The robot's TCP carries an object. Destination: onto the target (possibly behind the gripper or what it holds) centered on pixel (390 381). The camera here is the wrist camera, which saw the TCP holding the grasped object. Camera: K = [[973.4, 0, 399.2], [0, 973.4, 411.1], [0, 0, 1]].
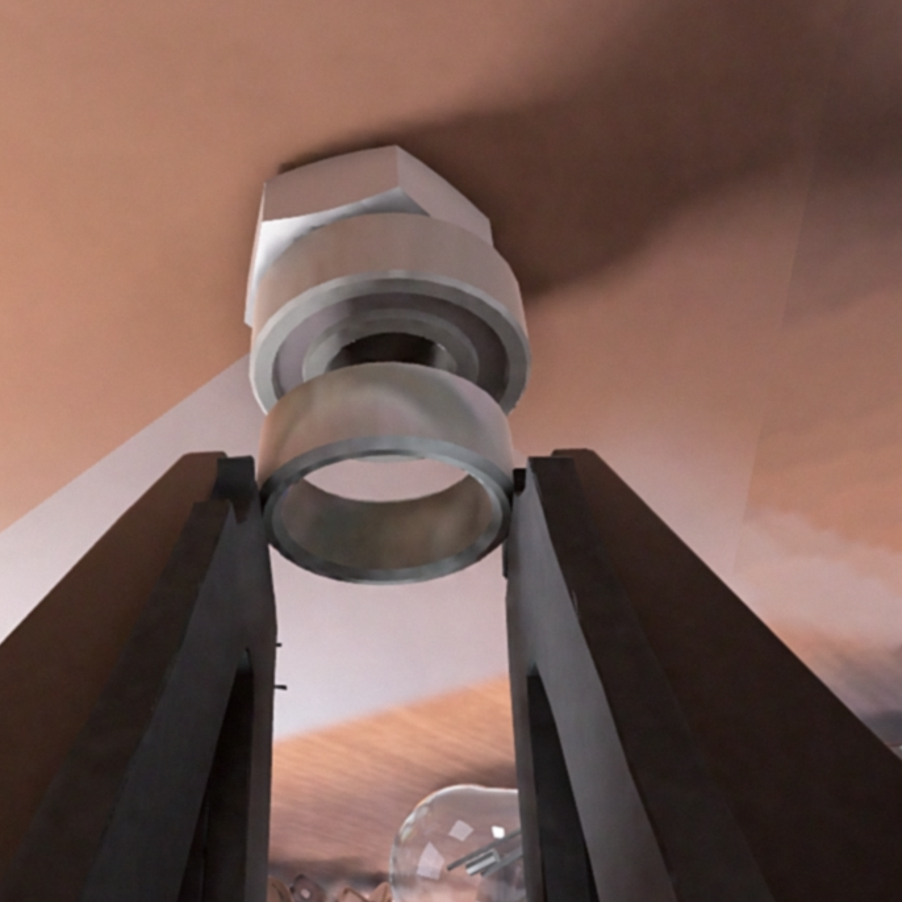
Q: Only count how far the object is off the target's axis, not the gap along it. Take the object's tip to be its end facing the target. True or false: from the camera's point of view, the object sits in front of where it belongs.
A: True

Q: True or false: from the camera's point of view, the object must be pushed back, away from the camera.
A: True

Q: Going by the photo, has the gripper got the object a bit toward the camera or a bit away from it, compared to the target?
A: A bit toward the camera, 1.4 mm.
